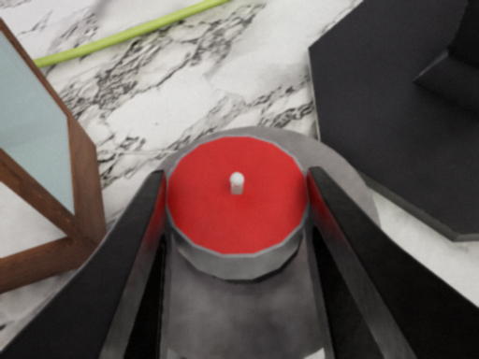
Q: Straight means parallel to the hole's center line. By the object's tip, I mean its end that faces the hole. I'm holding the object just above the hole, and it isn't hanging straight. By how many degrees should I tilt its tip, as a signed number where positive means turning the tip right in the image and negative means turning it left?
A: 8.2°

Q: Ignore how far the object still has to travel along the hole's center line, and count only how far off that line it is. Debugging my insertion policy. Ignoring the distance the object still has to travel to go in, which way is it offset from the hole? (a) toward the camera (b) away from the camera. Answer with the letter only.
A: a

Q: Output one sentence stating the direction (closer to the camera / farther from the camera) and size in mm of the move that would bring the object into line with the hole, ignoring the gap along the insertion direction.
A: Move it 7 mm farther from the camera.

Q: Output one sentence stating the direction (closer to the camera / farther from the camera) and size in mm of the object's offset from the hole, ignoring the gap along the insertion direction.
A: The object is 7 mm closer to the camera.
